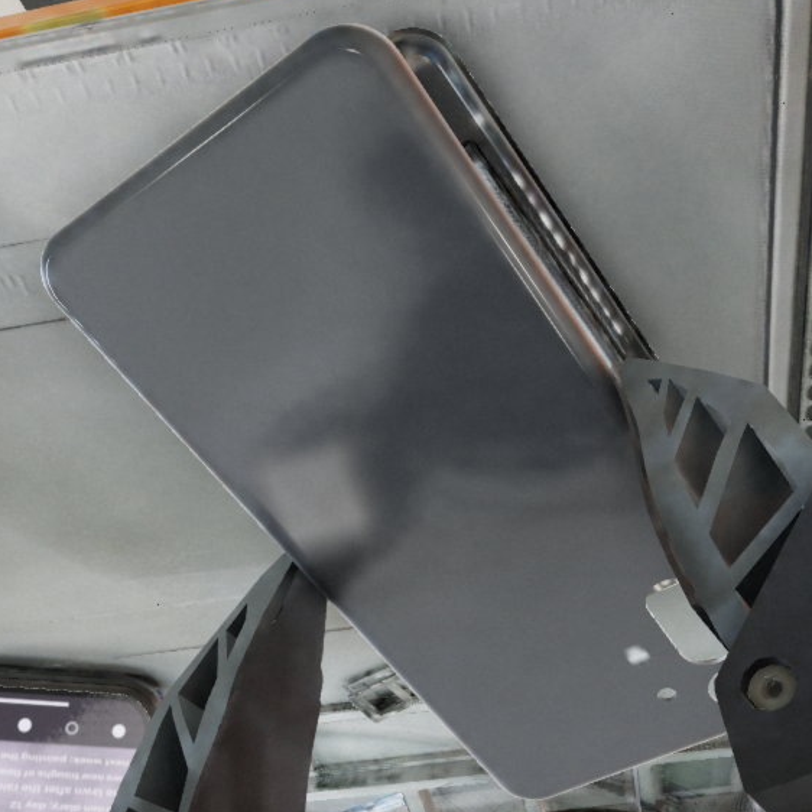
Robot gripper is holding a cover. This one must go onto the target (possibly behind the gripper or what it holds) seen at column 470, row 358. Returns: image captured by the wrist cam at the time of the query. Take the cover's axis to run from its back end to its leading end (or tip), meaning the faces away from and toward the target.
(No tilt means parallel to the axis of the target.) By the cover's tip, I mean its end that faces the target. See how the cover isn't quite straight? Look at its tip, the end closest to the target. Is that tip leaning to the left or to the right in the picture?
Right

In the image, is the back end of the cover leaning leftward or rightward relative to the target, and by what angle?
Leftward, 5°

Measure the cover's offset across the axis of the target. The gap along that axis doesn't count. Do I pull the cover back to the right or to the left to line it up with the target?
right

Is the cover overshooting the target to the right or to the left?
left

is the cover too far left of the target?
yes

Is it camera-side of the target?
No.

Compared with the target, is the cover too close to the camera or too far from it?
Too far

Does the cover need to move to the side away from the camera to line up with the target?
No

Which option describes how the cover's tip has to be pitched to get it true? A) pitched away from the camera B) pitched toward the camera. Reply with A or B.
B

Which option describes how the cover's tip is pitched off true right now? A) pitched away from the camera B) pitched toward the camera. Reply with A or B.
A

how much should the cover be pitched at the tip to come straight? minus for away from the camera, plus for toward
+7°
